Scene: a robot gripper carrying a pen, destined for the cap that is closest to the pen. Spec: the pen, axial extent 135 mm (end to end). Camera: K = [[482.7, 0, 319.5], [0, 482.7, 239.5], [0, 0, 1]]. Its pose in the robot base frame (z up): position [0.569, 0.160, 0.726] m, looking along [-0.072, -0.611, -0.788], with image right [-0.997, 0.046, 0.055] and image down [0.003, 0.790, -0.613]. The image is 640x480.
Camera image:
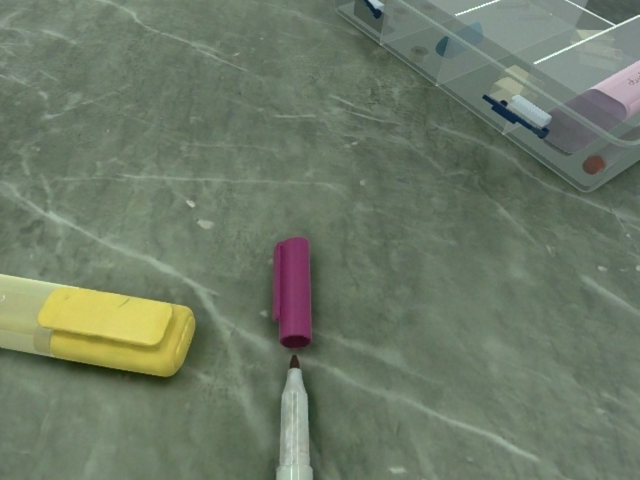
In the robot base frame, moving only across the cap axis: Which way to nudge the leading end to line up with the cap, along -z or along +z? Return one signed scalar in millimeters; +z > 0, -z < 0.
-1.5
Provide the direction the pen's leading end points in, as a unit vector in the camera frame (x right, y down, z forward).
[-0.03, -0.76, 0.65]
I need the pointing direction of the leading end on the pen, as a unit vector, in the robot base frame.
[-0.01, -1.00, -0.06]
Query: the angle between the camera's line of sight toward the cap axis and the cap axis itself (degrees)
64.3 deg
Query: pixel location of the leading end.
[294, 355]
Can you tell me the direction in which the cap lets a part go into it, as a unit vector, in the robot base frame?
[0.00, -1.00, 0.00]
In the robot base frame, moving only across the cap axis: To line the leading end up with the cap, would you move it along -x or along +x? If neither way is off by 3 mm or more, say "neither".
neither
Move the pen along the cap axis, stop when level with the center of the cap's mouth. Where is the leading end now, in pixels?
[294, 339]
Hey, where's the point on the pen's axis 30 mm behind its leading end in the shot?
[294, 450]
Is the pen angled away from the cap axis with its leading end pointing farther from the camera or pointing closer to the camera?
Farther
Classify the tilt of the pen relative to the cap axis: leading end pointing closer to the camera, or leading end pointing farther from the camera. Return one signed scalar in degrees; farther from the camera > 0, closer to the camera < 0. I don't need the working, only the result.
3.4
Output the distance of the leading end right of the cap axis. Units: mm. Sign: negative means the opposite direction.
-0.4
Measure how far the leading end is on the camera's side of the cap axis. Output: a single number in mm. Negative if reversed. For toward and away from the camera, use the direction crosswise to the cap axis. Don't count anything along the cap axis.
1.6
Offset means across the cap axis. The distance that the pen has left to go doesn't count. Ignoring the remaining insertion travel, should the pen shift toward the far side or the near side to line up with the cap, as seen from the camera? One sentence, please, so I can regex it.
It should shift toward the far side.
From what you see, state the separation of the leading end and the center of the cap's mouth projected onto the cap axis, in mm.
5.5 mm
